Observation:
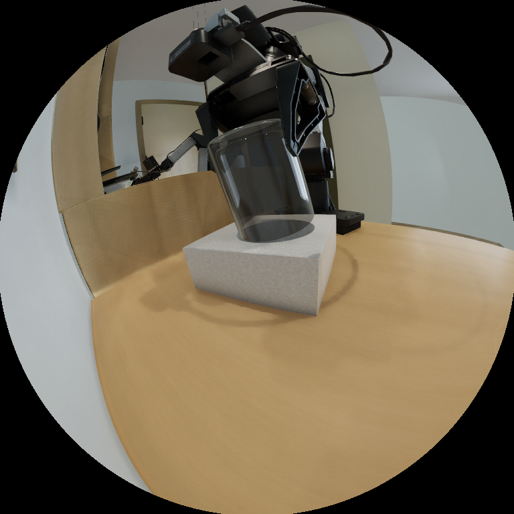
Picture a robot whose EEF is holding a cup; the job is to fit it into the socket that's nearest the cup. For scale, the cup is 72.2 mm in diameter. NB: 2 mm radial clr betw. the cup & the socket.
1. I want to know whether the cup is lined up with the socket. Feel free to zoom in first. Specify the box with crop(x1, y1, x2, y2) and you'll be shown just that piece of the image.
crop(200, 120, 390, 310)
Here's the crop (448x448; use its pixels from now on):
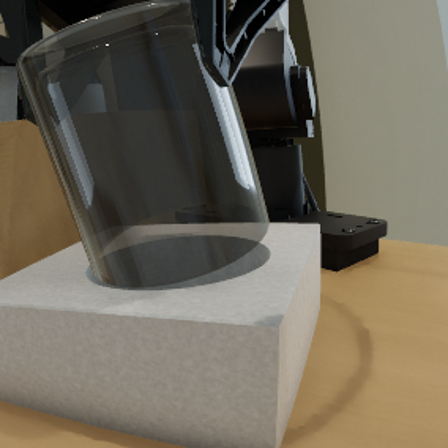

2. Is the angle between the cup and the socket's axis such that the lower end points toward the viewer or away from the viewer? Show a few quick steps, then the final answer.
If it were straight, the cup would be seen about 77° from end-on
It's seen about 67° from end-on
Its tail end leans 77 - 67 = 10° toward the viewer, so its lower end points away from the viewer
=> away

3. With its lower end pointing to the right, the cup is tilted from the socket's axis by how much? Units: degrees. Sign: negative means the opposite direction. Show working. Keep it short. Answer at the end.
Lower end at (178, 237)
50 mm back along its center line: (138, 116)
If it were straight, that would be at (161, 110)
The difference has a component of 22.5 px to the left
At about 2.75 px/mm, that's 22.5 / 2.75 = 8.2 mm
Its tail end leans asin(8.2 / 50) = 9° that way, so its lower end points to the right
=> 9

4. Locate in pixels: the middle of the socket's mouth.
(177, 257)

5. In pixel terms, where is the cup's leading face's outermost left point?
(93, 261)

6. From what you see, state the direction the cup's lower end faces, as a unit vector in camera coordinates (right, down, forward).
[0.32, 0.79, 0.53]

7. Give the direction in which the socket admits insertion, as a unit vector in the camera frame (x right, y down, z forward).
[0.15, 0.91, 0.40]

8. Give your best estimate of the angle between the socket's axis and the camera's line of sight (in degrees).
75°

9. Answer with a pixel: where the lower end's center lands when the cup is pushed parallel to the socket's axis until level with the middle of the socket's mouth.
(181, 260)
